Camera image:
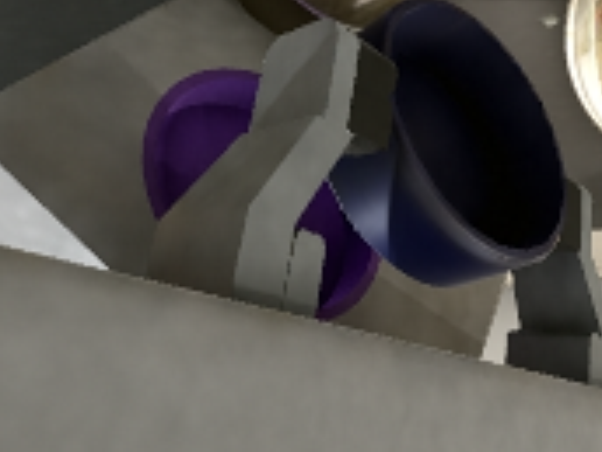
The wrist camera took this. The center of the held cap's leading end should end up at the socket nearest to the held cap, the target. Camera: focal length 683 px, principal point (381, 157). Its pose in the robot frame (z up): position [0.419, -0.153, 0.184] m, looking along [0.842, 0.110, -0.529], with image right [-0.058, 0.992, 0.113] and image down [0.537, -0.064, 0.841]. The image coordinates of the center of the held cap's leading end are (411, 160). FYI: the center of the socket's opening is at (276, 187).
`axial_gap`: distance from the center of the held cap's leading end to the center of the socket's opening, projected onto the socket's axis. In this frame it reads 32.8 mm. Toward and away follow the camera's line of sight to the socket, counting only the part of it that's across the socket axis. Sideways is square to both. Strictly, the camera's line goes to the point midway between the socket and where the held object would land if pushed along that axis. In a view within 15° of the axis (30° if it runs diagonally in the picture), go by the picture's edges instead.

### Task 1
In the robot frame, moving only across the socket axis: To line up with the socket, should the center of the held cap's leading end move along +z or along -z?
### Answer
-z
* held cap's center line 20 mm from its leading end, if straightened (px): (481, 113)
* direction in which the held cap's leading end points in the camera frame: [-0.69, 0.38, 0.61]
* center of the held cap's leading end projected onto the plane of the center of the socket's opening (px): (319, 222)

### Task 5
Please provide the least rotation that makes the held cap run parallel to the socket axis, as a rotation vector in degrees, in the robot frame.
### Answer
[-3, -4, 2]

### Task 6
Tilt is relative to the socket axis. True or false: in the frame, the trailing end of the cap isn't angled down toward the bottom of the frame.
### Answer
False

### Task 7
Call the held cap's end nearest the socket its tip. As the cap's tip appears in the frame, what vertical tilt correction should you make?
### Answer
Tip tilted down

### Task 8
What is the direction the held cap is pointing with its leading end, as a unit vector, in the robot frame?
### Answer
[0.76, -0.64, -0.08]

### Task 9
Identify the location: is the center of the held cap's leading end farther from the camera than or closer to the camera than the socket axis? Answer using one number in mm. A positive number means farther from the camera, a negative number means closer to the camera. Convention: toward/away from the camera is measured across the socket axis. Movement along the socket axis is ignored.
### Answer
+4.7
